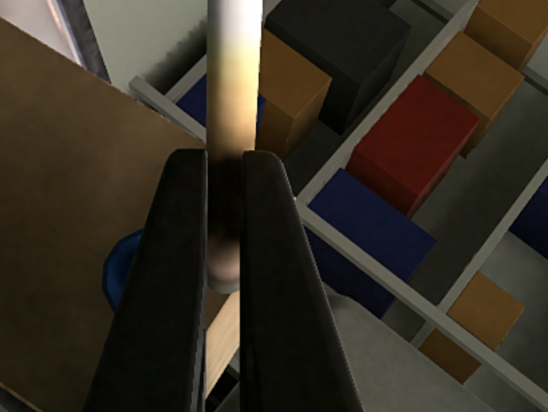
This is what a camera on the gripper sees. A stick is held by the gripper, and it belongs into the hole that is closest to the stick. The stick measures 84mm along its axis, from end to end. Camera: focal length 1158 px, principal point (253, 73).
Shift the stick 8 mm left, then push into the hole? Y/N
No. Tilt the stick's tail end 24 degrees down in the image, pivoting on its leading end. Then make that move, and guide it straight in.
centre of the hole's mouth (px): (151, 276)
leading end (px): (226, 275)
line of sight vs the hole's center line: 13 degrees
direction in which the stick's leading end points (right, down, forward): [-0.03, 0.72, 0.69]

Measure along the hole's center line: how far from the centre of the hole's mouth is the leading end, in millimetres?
Unclear when looking along the axis: probably 0 to 13 mm. A look from the side would settle it.
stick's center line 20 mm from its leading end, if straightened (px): (223, 227)
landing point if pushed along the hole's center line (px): (226, 283)
